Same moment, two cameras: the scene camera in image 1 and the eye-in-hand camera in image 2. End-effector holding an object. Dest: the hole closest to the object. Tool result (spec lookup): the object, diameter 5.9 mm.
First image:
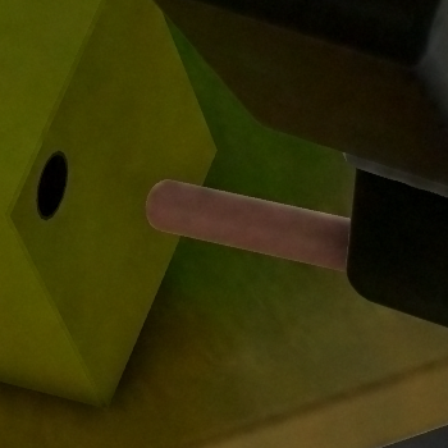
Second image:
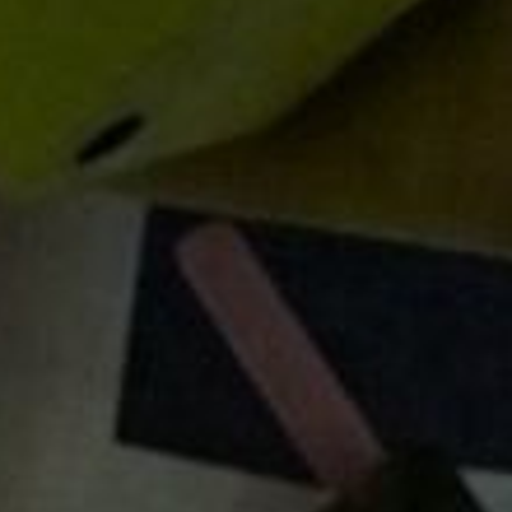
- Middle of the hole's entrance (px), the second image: (109, 140)
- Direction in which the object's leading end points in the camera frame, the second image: [-0.55, -0.83, 0.07]
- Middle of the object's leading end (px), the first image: (151, 202)
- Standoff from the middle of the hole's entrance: 1.2 cm
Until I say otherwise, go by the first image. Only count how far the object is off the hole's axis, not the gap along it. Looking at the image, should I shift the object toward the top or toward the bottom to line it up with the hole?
Shift it toward the bottom of the image.
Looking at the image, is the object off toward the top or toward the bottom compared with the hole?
It's off toward the top of the image.
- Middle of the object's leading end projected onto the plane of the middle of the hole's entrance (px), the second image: (127, 128)
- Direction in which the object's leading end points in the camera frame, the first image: [-0.91, -0.20, 0.37]
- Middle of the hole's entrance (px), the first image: (52, 185)
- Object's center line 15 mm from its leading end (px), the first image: (271, 228)
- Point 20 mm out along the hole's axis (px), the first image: (211, 222)
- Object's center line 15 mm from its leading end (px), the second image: (289, 370)
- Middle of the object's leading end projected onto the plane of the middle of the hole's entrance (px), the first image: (59, 181)
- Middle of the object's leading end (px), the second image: (197, 231)
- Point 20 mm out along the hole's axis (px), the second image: (230, 320)
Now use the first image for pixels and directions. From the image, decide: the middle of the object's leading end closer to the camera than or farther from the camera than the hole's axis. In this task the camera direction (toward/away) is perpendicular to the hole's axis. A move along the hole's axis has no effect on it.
Farther
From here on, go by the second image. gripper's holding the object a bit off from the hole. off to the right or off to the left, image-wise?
to the right
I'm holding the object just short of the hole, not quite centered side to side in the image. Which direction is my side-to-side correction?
Leftward.
